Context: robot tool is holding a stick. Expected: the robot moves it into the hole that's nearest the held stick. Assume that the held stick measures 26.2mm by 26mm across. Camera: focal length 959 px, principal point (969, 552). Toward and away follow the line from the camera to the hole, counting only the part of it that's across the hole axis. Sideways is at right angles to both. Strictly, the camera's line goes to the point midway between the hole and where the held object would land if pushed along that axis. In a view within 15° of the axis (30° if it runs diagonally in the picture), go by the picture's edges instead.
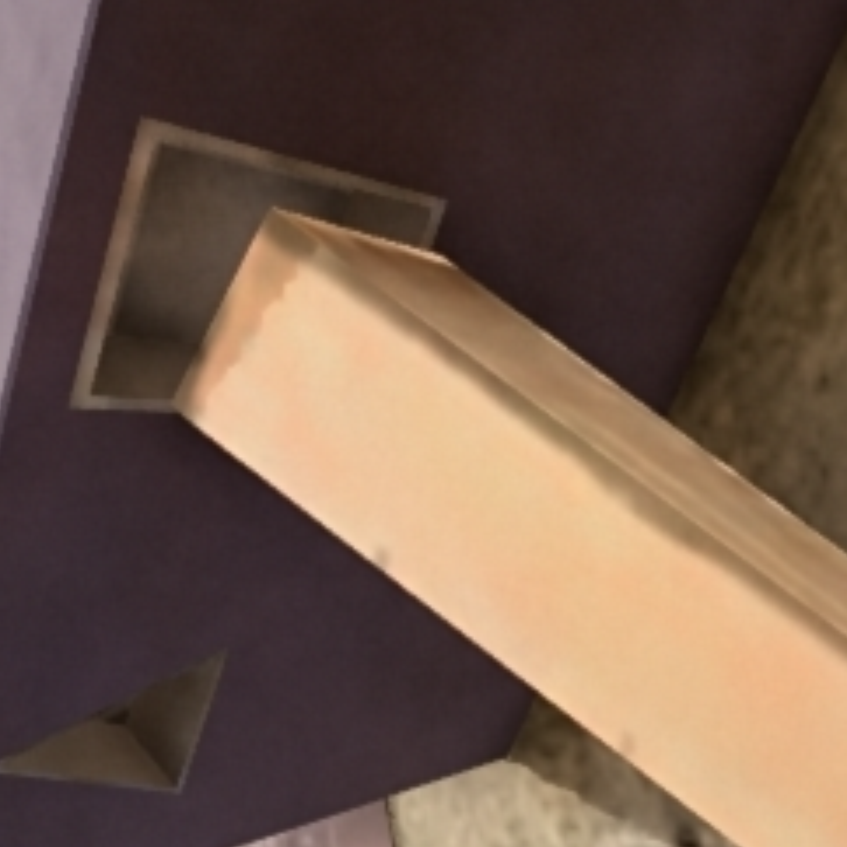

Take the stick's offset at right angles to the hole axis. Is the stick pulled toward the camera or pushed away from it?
pushed

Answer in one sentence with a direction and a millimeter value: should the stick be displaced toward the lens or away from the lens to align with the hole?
It should be displaced 2.9 mm toward the lens.

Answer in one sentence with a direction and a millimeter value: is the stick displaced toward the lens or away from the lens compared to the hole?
It is displaced 2.9 mm away from the lens.

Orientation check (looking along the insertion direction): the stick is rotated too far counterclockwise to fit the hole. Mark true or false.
False

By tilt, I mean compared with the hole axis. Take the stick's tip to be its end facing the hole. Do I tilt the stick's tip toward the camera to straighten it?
No.
